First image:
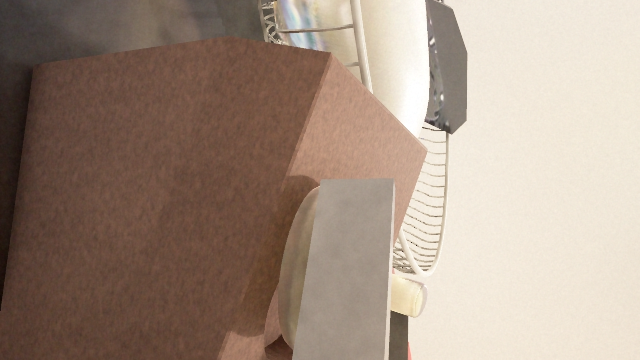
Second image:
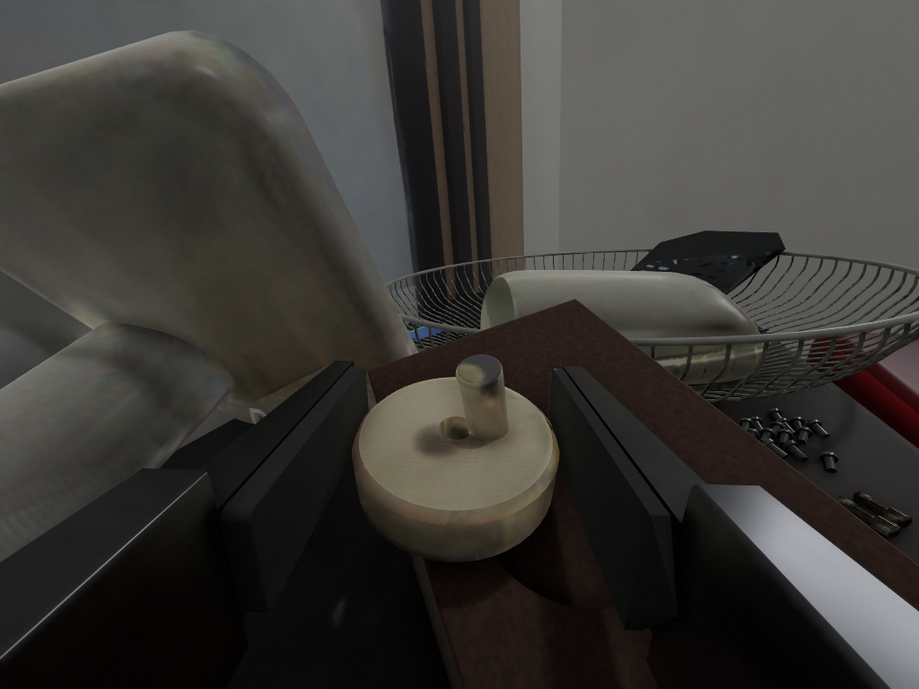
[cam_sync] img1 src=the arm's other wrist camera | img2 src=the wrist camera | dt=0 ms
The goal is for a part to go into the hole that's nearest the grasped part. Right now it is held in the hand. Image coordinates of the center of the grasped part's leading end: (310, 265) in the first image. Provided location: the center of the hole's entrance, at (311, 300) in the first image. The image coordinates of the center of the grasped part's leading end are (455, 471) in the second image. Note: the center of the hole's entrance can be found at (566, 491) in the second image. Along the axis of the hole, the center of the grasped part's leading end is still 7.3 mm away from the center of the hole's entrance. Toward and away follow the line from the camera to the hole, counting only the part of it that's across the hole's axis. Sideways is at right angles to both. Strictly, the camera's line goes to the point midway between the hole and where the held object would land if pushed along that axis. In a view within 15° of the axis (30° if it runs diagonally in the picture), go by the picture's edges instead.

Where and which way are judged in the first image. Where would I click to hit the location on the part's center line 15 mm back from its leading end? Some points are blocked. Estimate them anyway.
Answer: (369, 276)
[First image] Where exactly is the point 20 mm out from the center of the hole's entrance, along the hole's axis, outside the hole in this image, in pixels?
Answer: (372, 328)
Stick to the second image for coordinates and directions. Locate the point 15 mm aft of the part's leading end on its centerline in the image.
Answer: (456, 416)
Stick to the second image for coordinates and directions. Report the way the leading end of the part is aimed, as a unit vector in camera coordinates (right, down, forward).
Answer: [-0.01, 0.89, 0.45]
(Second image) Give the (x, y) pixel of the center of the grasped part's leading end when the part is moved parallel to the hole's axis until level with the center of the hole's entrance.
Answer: (458, 487)
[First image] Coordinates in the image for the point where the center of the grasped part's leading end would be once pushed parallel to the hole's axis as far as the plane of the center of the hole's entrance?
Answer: (287, 255)
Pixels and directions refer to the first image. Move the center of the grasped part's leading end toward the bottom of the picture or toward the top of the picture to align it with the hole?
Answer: Down
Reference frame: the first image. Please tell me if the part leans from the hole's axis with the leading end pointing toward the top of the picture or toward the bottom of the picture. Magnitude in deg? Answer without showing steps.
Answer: 12 degrees down
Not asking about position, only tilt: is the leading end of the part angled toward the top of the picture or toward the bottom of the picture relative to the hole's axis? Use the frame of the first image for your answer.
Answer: Down
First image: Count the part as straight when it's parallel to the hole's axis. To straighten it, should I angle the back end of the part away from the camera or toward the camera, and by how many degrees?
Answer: Toward the camera, 10 degrees
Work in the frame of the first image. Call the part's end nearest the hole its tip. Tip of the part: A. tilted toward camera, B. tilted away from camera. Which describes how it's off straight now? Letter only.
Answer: A
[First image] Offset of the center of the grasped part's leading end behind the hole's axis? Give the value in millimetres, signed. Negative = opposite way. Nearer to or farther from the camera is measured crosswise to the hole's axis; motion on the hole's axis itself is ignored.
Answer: -23
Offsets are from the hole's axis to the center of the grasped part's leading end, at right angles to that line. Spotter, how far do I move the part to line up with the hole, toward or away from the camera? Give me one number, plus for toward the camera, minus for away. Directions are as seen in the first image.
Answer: -23 mm
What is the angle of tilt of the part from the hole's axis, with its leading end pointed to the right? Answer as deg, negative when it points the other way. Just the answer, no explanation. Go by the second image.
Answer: -4
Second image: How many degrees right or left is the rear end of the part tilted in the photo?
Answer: 4° right.
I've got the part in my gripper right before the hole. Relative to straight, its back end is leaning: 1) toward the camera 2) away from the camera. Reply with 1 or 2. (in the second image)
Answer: 2
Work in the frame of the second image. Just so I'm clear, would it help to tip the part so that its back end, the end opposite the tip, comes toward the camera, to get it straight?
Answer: Yes
